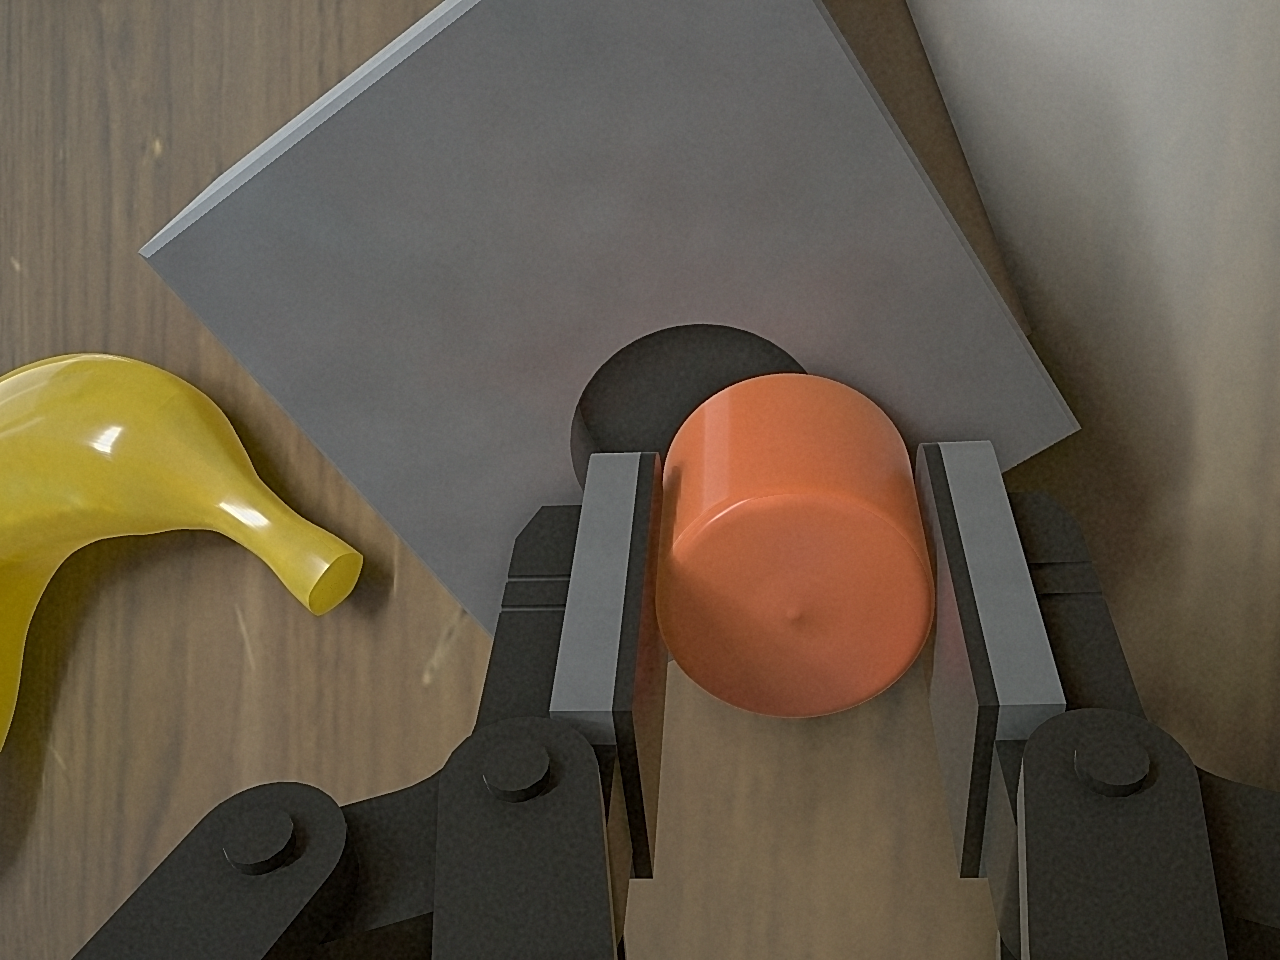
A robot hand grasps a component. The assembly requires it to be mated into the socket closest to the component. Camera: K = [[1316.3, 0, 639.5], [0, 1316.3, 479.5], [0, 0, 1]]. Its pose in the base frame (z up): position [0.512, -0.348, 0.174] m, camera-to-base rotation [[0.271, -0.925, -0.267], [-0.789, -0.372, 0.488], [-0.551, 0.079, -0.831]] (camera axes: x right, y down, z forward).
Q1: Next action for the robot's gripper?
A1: Tilt the component's tail end 3° right, pivoting on its leading end. Move the component 8.8 mm left and 5.7 mm to the near side. Then push it straight in.
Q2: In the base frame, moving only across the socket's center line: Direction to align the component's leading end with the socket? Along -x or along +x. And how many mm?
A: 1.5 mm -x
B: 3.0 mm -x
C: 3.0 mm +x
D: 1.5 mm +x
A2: D
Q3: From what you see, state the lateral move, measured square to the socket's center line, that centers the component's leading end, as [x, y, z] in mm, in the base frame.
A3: [1.5, 8.0, 6.6]
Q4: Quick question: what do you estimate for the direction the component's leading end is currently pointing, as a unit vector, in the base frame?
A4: [0.23, 0.55, -0.80]
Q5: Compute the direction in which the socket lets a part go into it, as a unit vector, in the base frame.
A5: [0.20, 0.60, -0.77]
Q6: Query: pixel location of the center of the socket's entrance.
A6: (699, 445)
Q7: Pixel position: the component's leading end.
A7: (786, 485)
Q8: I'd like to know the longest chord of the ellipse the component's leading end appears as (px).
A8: 248
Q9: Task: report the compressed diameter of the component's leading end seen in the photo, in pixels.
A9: 215
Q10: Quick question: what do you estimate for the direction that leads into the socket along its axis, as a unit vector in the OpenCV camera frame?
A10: [0.01, -0.47, 0.88]
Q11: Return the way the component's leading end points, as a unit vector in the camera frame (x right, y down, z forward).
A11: [0.07, -0.48, 0.88]
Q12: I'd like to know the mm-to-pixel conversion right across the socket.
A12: 9.1
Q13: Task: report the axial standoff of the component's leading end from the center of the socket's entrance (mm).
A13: 1.2
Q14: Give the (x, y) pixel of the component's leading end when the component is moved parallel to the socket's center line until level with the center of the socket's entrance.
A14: (785, 480)
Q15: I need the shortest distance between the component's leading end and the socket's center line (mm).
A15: 10.5
